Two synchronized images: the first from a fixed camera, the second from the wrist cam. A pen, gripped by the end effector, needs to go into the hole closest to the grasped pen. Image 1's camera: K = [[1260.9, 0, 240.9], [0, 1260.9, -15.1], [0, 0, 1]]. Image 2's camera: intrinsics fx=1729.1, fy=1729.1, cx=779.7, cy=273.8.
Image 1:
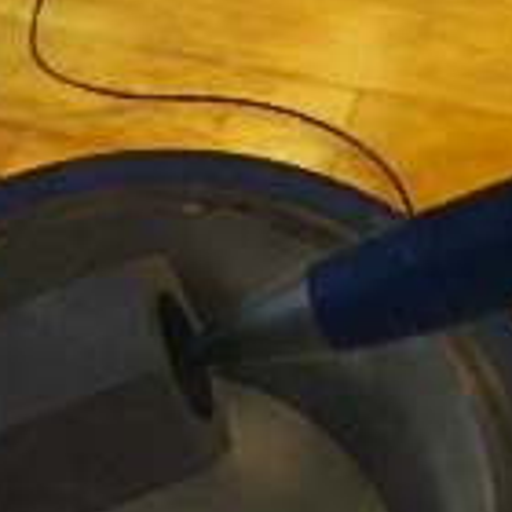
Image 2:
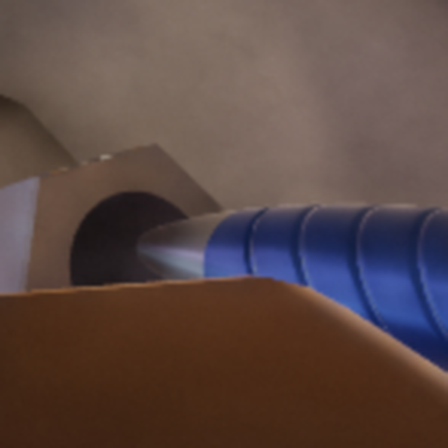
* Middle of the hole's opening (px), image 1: (186,355)
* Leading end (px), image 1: (199,351)
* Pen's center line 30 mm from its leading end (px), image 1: (492,250)
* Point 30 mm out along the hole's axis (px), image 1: (488,237)
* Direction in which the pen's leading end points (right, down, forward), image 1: [-0.86, 0.39, 0.34]
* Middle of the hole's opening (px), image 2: (142,272)
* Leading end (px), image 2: (152,247)
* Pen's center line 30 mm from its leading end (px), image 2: (387,284)
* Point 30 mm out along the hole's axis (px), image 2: (382,208)
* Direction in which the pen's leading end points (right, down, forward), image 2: [-0.78, -0.10, 0.62]
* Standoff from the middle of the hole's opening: 0.8 mm
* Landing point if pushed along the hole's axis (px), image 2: (146,249)
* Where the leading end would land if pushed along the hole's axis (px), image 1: (191,354)

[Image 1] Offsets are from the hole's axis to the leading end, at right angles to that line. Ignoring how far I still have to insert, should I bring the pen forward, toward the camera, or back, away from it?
I should bring it forward.

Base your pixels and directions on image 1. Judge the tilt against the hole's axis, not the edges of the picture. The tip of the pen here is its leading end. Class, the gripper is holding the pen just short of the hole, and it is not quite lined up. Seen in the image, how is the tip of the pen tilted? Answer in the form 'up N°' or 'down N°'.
up 2°

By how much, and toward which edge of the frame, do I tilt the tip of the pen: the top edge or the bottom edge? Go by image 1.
2° toward the bottom edge

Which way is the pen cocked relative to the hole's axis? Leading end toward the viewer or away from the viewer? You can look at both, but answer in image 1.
Away

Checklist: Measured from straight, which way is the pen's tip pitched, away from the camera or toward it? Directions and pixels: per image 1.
The tip is pitched 14° away from the camera.

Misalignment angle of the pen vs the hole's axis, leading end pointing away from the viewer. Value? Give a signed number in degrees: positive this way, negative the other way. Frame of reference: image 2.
5

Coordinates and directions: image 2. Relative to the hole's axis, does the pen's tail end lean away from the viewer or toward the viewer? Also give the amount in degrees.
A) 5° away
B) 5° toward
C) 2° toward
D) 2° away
B
